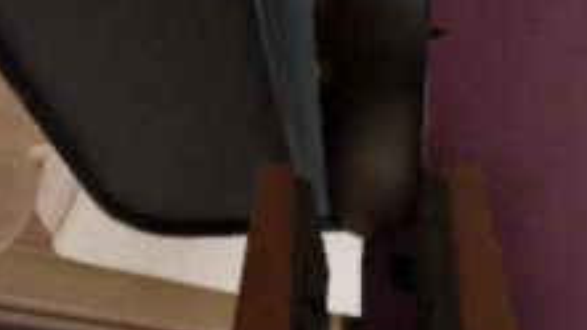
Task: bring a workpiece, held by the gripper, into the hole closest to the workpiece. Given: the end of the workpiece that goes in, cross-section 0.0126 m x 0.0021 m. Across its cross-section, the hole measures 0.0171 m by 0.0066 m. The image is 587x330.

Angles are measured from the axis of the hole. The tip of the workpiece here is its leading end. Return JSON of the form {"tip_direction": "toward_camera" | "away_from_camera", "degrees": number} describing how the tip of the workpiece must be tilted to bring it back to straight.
{"tip_direction": "away_from_camera", "degrees": 12}

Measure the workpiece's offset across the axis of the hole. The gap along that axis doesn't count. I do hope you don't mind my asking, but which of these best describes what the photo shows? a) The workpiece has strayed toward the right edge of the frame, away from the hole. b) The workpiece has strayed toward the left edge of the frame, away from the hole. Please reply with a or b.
b

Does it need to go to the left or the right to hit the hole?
right

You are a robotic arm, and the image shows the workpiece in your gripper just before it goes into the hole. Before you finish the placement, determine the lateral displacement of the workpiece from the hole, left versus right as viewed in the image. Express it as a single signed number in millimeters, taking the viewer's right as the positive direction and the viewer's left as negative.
-10.7 mm

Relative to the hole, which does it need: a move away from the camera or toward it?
away

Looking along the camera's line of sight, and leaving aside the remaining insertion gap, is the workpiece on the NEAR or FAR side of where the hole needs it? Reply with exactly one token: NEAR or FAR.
NEAR
